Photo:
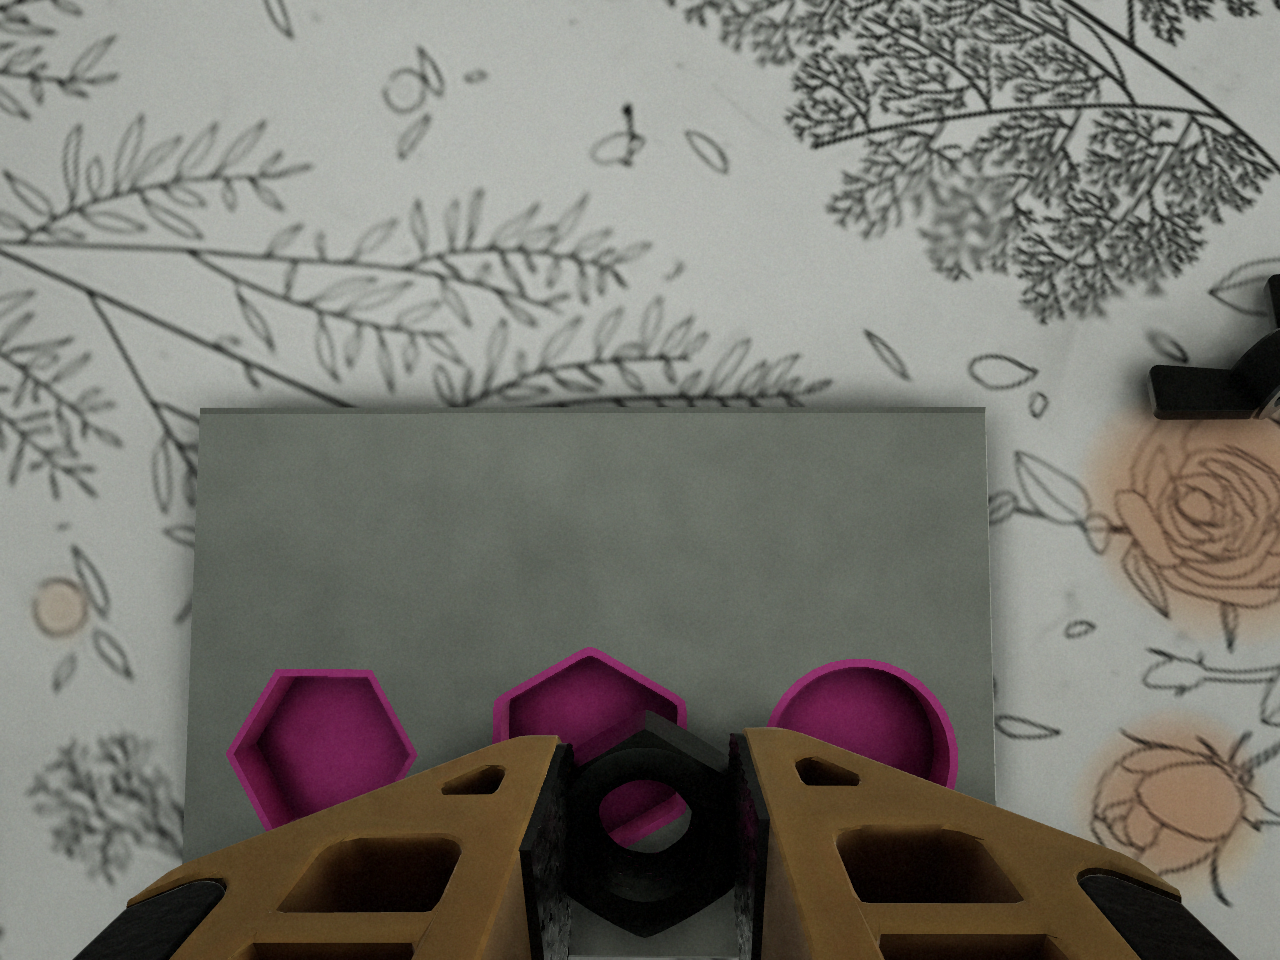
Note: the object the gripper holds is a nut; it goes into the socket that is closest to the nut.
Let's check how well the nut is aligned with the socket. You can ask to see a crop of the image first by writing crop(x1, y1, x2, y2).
crop(470, 520, 910, 960)
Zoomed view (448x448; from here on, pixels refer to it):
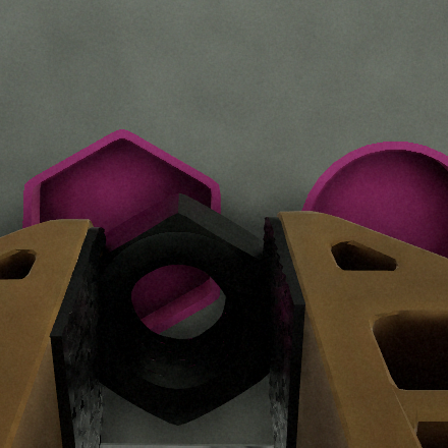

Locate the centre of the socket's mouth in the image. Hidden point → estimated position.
[121, 240]

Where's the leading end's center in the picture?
[179, 286]

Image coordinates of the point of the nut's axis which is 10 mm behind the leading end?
[177, 320]

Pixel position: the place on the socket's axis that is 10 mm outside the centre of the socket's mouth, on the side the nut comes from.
[114, 261]

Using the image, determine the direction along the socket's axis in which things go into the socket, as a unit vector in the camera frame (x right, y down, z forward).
[0.02, 0.08, 1.00]

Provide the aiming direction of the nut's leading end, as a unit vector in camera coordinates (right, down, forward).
[0.02, 0.03, 1.00]

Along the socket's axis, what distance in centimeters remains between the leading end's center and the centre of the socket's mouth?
Unclear from nearly end-on: roughly 0.80 to 2.00 cm. A look from the side would help.

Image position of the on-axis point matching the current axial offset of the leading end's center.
[114, 261]

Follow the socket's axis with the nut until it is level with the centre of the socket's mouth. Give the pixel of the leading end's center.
[180, 262]

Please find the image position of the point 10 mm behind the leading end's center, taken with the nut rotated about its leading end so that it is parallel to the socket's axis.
[177, 315]

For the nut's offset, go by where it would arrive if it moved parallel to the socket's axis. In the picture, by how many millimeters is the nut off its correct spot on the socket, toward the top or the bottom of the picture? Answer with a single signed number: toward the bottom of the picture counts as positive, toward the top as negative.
+2.5 mm

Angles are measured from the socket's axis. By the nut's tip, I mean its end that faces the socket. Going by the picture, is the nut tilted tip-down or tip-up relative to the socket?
tip-up

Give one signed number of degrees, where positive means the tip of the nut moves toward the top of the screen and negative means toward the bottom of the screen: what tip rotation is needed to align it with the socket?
-2.7
